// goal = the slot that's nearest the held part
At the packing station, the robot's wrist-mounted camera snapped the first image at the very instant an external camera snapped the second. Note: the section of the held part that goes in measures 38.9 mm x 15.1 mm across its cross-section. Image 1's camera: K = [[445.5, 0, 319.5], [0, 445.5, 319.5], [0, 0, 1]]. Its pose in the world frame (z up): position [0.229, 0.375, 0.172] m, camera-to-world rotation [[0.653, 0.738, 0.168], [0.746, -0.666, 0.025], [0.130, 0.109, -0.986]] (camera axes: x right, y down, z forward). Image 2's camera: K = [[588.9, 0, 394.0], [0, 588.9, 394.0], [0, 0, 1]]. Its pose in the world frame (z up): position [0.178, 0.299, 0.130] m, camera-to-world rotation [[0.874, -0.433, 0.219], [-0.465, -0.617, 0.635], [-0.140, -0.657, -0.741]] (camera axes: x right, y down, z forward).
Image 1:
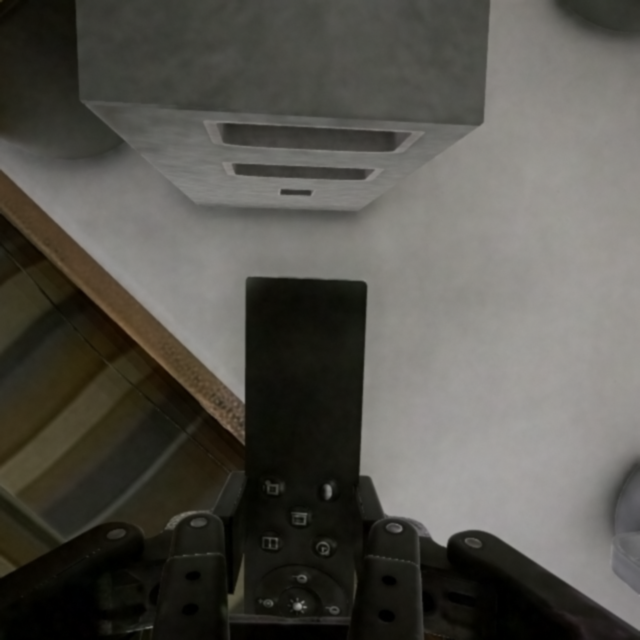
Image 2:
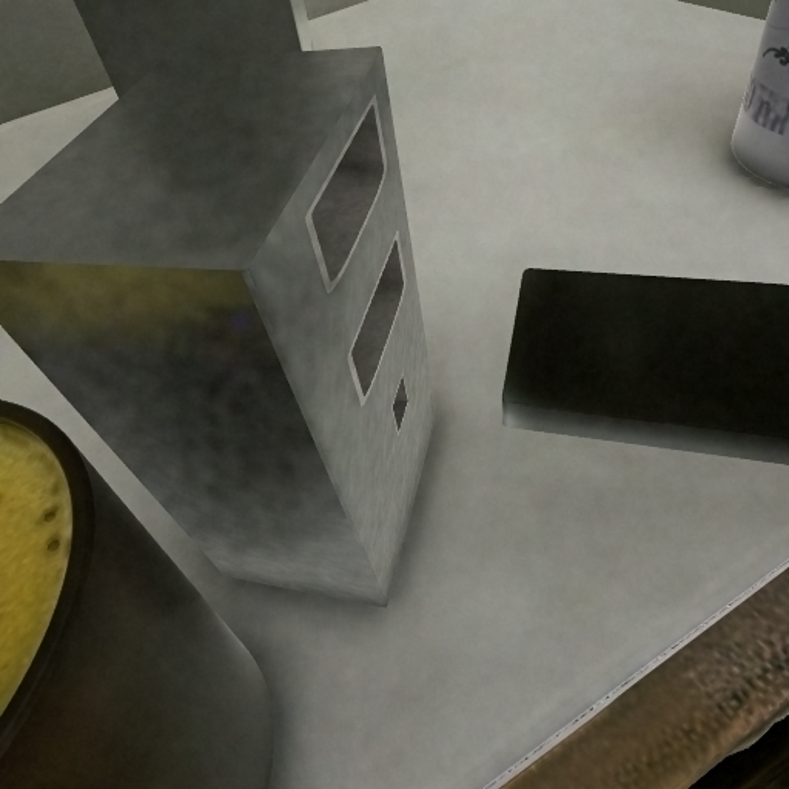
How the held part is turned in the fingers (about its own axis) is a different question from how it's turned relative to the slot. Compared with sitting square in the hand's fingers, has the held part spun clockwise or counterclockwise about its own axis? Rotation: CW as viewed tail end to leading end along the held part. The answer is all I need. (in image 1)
Counterclockwise

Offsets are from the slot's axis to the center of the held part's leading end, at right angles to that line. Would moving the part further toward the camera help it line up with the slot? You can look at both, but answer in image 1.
Yes

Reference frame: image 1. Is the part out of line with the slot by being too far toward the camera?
No

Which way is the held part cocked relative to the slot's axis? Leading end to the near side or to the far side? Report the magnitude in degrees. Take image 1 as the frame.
Near side, 2°

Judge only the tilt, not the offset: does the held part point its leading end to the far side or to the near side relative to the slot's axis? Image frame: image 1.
Near side

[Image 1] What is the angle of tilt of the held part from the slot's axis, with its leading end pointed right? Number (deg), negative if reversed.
1

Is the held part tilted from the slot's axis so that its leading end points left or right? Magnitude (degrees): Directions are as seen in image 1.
Right, 1°

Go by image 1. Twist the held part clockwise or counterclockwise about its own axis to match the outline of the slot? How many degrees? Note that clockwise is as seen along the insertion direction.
Clockwise, 11°
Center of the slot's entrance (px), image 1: x=302, y=172
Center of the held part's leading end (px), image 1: x=308, y=277
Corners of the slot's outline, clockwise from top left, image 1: x=230, y=163, x=375, y=169, x=363, y=180, x=235, y=175
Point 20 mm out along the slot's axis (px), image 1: x=301, y=240
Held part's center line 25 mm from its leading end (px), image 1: x=306, y=351
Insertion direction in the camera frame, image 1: [0.02, -0.99, -0.11]
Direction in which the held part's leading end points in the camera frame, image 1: [0.03, -0.99, -0.14]
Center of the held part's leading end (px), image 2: x=512, y=347
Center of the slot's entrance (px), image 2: x=381, y=316
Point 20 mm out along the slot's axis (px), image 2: x=462, y=321
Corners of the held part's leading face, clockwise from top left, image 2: x=523, y=266, x=521, y=302, x=500, y=430, x=500, y=401
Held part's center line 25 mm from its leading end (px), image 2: x=618, y=358
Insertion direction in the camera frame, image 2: [-0.96, -0.09, 0.26]
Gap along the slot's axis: 31 mm
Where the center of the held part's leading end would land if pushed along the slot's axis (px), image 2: x=390, y=338
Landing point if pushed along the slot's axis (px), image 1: x=309, y=180

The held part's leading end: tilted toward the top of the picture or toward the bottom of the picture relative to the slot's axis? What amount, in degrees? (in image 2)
Up, 2°

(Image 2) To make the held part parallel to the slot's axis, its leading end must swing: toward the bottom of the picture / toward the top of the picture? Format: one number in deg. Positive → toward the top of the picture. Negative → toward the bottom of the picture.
-2
